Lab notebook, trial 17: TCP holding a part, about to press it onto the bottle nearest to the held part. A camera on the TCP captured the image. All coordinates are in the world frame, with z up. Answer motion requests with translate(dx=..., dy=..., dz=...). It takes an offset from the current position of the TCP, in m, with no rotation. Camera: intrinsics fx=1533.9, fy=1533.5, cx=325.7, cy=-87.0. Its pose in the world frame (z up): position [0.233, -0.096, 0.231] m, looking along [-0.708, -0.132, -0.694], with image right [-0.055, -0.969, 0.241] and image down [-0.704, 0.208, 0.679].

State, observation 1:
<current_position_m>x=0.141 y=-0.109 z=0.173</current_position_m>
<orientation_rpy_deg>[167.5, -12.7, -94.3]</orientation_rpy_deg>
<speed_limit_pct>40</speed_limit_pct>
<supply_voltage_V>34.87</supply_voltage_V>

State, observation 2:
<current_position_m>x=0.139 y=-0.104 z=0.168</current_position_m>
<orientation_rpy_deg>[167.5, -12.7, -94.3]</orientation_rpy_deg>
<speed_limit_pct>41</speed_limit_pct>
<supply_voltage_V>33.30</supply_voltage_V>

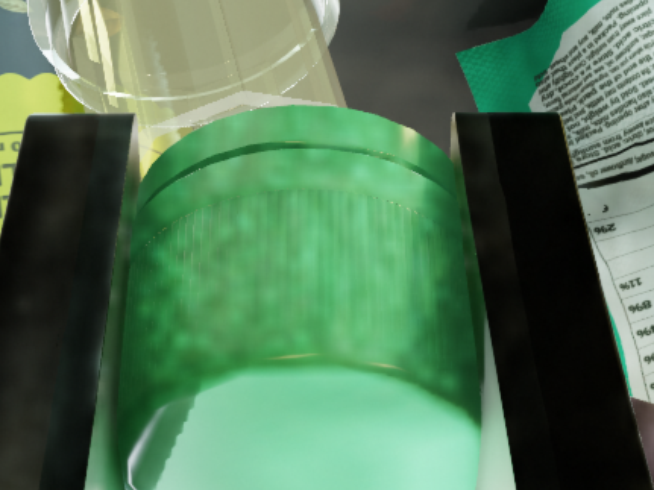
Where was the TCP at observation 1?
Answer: x=0.141 y=-0.109 z=0.173
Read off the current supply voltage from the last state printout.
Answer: 33.30 V
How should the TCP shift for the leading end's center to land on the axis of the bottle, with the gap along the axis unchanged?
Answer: translate(dx=-0.002, dy=0.004, dz=0.000)
